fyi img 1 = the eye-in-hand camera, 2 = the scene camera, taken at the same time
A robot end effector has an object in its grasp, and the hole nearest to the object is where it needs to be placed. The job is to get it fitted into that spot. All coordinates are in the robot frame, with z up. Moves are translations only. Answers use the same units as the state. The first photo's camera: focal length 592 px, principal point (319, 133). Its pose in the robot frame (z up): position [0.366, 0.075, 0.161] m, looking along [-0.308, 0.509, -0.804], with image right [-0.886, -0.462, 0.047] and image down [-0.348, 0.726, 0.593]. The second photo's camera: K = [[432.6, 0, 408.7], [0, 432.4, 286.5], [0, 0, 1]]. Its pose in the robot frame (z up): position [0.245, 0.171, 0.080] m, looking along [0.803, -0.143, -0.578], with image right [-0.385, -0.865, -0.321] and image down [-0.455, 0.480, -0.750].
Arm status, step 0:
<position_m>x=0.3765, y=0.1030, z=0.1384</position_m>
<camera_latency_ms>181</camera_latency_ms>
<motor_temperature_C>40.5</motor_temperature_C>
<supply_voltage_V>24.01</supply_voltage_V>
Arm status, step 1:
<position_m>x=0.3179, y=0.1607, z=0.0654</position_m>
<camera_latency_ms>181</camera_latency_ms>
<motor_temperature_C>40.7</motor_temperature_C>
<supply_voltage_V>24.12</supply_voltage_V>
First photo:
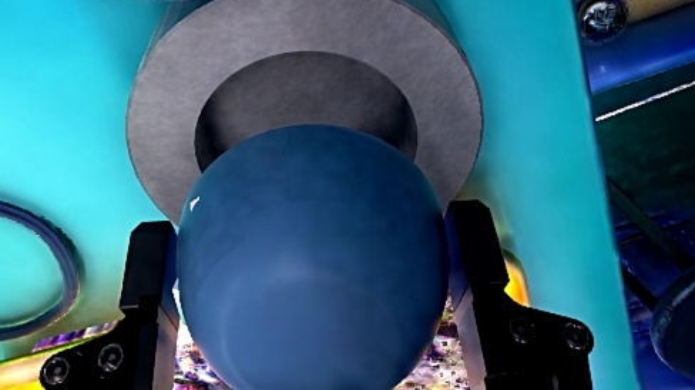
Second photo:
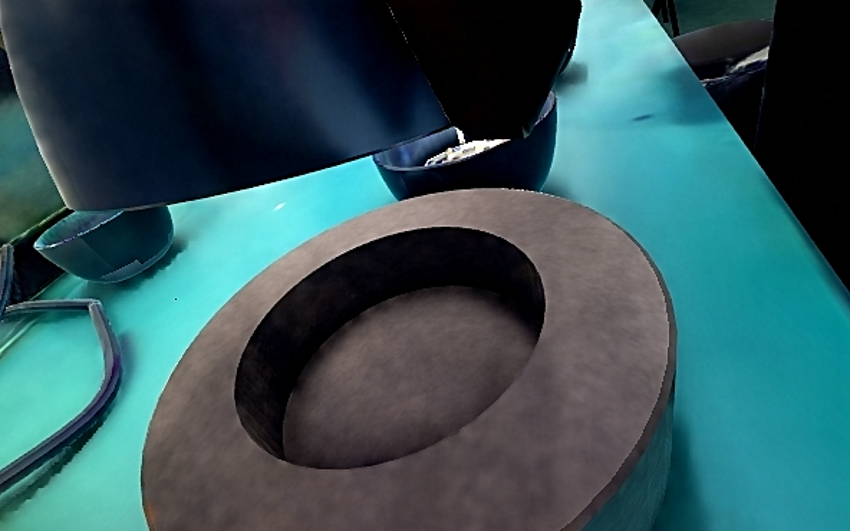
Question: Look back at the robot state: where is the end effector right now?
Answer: x=0.3179, y=0.1607, z=0.0654
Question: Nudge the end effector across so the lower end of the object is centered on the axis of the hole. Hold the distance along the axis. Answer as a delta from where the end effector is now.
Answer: x=-0.0005, y=0.0012, z=0.0000
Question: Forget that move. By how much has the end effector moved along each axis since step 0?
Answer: x=-0.0586, y=0.0577, z=-0.0730
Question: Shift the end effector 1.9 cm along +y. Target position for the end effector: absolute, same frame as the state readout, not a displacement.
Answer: x=0.3179, y=0.1797, z=0.0654
